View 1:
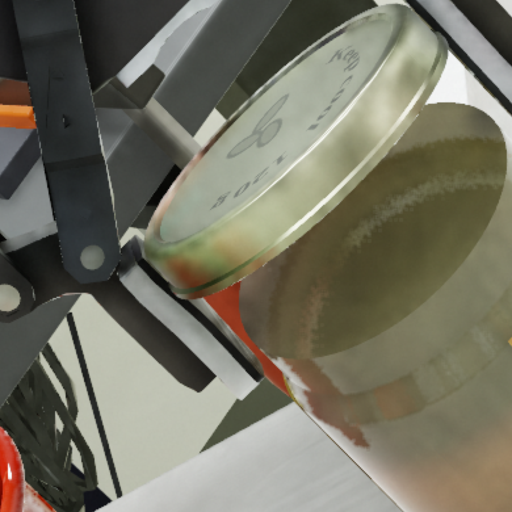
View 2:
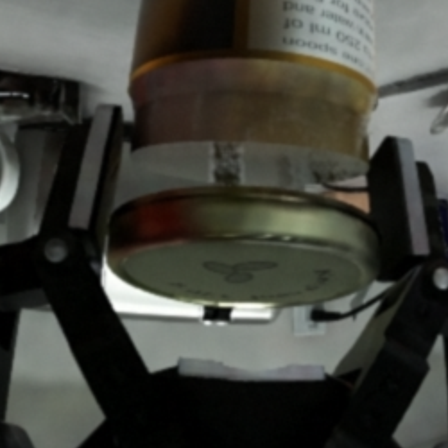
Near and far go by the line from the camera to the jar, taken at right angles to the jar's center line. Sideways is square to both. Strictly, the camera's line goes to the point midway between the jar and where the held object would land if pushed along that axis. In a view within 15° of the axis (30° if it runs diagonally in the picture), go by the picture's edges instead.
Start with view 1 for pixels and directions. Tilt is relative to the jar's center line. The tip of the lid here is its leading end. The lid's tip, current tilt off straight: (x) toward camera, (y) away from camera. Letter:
x
